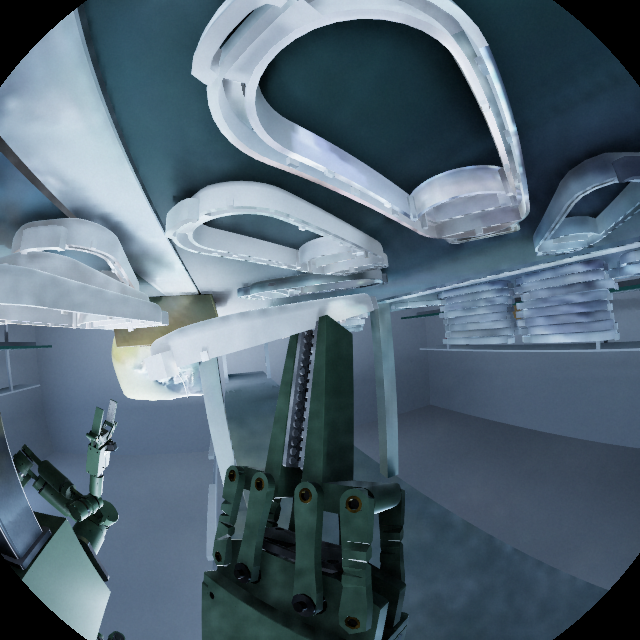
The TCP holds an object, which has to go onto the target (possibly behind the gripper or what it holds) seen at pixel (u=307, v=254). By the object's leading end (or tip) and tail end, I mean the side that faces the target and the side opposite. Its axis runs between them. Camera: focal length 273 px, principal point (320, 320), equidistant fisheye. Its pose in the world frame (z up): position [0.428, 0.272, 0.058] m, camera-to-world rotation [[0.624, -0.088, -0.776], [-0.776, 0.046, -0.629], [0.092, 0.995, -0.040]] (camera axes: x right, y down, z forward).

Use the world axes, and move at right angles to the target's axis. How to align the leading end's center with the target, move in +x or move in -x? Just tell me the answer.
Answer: +x
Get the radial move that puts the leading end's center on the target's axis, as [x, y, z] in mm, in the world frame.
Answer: [6.2, -15.7, 0.0]
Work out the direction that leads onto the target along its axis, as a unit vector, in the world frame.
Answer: [0.00, 0.00, -1.00]
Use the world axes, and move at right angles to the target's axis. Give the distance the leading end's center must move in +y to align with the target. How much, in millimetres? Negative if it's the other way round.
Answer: -15.7
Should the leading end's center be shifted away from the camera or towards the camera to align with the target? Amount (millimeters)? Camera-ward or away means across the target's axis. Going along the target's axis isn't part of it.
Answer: 3.8 mm away
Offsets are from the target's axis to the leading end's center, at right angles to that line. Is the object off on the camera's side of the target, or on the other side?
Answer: the camera's side
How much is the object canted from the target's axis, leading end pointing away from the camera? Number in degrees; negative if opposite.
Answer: -1
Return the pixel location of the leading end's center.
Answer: (284, 311)
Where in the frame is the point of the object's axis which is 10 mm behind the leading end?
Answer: (289, 327)
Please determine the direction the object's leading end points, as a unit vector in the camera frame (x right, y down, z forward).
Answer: [-0.27, -0.96, 0.01]
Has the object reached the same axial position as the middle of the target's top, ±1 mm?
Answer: no
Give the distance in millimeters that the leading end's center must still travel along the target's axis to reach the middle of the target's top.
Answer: 34.6 mm
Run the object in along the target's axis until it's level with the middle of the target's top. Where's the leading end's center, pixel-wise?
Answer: (280, 255)
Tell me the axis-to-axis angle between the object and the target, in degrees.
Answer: 10
